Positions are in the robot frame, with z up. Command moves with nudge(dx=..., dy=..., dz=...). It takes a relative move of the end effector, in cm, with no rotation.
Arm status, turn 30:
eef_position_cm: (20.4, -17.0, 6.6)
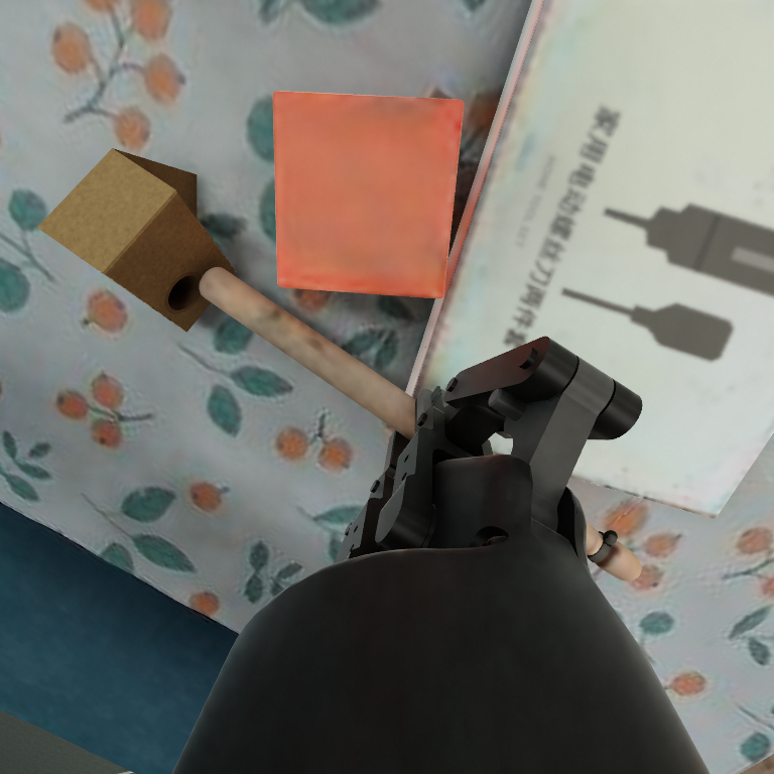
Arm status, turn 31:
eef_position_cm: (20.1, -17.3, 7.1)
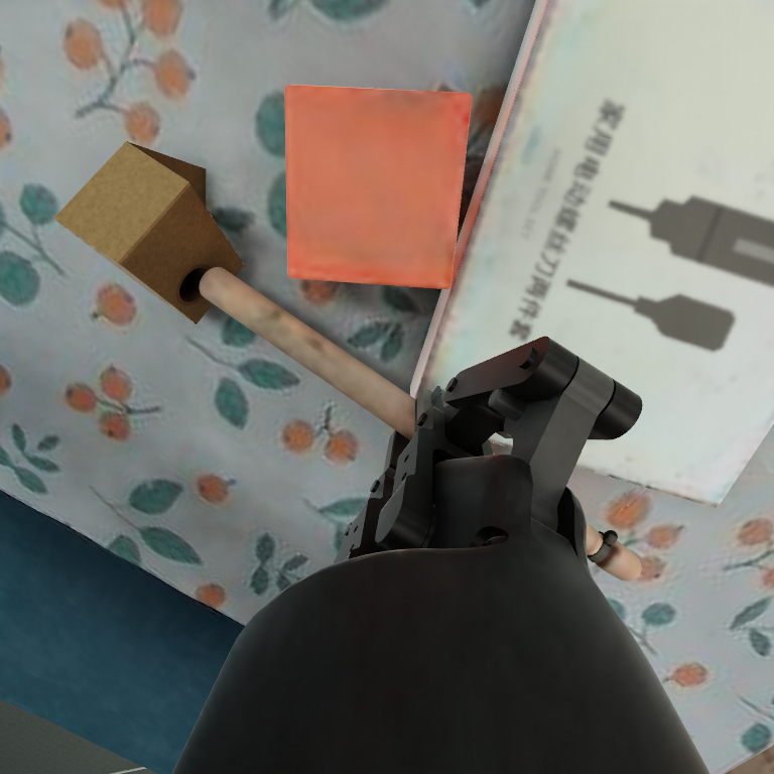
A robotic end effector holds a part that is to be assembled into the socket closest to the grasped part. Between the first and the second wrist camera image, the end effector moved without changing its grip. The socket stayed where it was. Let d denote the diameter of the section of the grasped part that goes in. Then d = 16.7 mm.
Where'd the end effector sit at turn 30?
(20.4, -17.0, 6.6)

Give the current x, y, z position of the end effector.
(20.1, -17.3, 7.1)
